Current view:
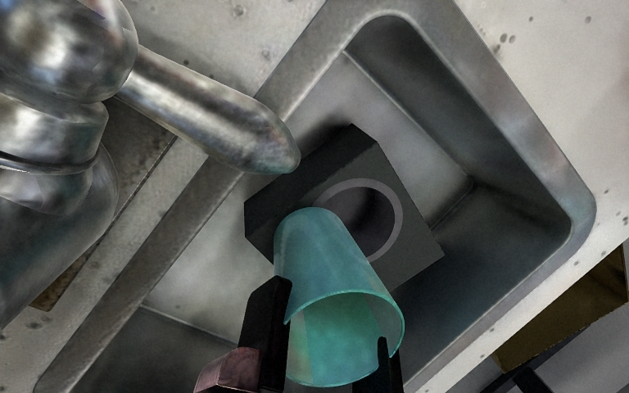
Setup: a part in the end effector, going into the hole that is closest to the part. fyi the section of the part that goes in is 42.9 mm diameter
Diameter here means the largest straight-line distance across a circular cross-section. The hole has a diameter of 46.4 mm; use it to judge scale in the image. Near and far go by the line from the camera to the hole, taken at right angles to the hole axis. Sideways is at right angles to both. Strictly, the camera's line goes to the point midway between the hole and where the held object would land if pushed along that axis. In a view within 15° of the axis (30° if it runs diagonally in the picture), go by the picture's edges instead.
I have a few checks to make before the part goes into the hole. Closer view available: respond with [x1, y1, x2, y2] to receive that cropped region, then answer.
[170, 63, 500, 393]
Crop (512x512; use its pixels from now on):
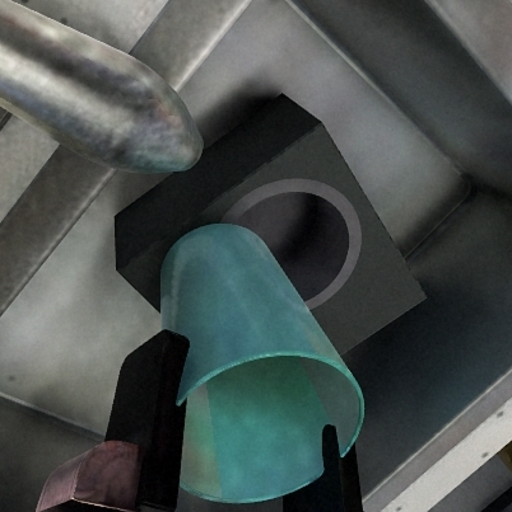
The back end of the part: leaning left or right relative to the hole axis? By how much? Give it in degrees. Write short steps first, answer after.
Leading end at (216, 271)
50 mm back along its center line: (252, 380)
If it were straight, that would be at (254, 377)
The difference has a component of 3.8 px left
At about 3.96 px/mm, that's 3.8 / 3.96 = 1.0 mm
Its back end leans asin(1.0 / 50) = 1° that way, so its leading end points right
Final answer: 1° left
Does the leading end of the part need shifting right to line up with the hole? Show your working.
Leading end at (216, 271), hole at (287, 253)
Gap along the axis ≈ 0.5 mm
Pushed straight in, it lands at (216, 271)
Its miss has a component of 71.4 px left
Scale that way ≈ 2.92 px/mm
Offset = 71.4 / 2.92 = 24.5 mm
Final answer: Yes
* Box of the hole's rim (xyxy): [222, 192, 349, 307]
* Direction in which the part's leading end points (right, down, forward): [-0.19, -0.44, 0.88]
